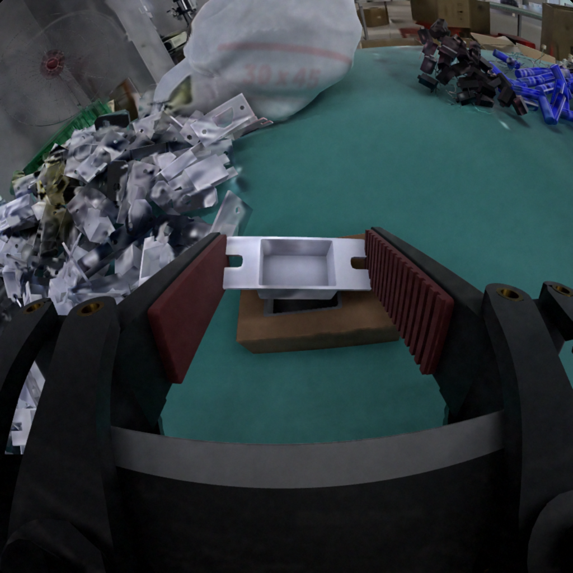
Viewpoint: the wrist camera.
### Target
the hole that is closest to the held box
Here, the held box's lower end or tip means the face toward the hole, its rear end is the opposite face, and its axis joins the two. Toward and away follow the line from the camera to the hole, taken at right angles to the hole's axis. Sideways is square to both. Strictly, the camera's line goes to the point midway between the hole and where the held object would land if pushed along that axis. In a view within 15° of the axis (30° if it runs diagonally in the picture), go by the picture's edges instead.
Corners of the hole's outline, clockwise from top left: (269, 271), (334, 261), (338, 306), (267, 314)
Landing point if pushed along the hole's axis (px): (300, 288)
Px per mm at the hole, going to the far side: 1.7
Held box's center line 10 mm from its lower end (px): (296, 266)
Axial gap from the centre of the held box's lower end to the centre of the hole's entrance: 11.1 mm
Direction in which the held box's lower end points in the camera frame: [-0.03, 0.39, 0.92]
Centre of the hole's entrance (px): (301, 287)
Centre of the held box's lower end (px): (295, 276)
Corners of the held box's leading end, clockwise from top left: (260, 254), (328, 255), (331, 300), (259, 299)
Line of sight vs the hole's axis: 33°
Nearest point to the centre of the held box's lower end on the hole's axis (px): (295, 275)
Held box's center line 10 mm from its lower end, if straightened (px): (289, 264)
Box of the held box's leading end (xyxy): [259, 254, 331, 300]
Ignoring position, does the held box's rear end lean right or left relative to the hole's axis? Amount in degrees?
14° right
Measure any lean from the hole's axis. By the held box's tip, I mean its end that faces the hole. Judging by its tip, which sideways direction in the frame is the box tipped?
Left
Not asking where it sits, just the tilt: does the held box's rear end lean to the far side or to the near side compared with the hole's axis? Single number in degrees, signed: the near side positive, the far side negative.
13
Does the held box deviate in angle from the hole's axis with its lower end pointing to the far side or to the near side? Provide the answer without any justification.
Far side
